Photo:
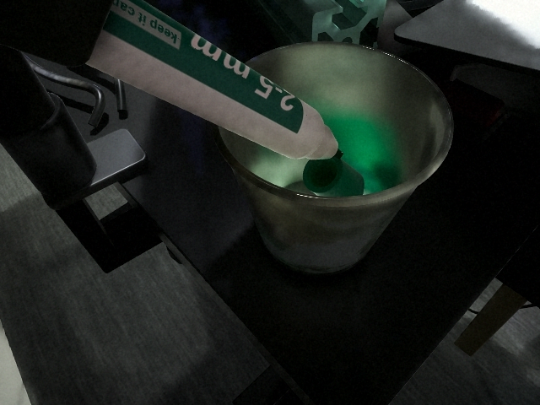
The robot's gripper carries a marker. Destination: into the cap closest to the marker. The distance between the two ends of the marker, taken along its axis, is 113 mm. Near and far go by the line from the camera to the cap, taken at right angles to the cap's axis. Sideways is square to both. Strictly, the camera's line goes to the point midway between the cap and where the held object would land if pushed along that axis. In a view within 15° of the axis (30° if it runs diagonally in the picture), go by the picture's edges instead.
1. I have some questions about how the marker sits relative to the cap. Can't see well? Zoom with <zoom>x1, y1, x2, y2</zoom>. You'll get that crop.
<zoom>250, 90, 420, 260</zoom>
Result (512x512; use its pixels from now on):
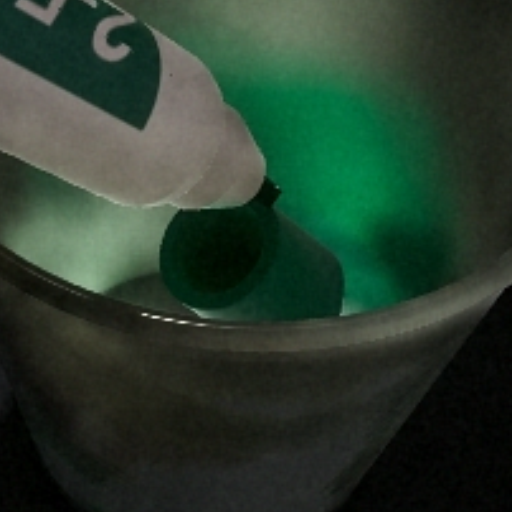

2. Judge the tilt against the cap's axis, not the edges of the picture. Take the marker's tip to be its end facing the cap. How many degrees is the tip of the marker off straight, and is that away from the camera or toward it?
6°, toward the camera

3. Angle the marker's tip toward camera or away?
away

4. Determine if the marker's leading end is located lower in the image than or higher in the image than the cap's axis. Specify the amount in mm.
8.8 mm higher

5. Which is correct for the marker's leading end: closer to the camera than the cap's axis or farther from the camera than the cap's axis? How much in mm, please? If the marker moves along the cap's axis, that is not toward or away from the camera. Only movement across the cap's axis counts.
4.6 mm closer

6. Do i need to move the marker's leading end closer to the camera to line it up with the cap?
No

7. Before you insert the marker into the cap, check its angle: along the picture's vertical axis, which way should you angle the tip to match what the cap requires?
Down

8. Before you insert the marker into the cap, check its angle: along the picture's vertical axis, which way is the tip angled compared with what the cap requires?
Up

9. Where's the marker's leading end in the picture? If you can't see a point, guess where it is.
[269, 192]

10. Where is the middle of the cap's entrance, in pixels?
[216, 246]

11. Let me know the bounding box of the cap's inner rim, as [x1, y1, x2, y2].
[172, 199, 263, 294]

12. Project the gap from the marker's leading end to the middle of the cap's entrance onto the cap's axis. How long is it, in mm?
6.1 mm

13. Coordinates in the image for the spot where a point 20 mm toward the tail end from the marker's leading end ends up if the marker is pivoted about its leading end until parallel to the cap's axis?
[191, 115]

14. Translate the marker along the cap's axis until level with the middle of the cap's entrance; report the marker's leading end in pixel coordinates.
[290, 212]
